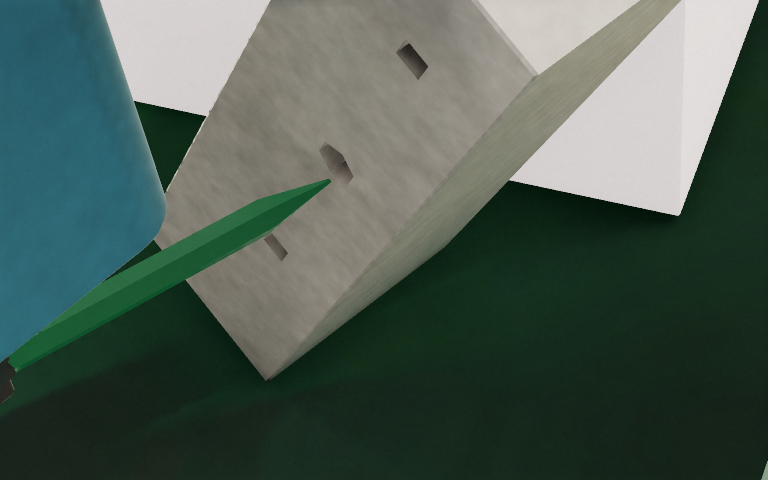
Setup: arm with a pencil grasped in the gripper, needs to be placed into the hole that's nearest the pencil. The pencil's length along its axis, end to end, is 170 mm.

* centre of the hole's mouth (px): (336, 163)
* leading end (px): (329, 180)
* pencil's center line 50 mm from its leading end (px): (125, 291)
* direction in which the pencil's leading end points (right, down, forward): [0.73, -0.42, 0.55]
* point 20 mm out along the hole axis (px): (257, 220)
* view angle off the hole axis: 66 degrees
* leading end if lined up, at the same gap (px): (328, 169)
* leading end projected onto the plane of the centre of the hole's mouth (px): (337, 175)
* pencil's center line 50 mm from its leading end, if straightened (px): (128, 326)
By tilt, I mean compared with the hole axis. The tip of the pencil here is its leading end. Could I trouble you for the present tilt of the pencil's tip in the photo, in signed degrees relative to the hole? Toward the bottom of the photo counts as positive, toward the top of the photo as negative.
+6°
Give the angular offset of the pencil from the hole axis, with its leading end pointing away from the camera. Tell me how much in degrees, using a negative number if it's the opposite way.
9
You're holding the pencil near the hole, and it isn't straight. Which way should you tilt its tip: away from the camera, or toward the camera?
toward
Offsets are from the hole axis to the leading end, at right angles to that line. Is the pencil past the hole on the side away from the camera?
Yes
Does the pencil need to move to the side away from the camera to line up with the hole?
No
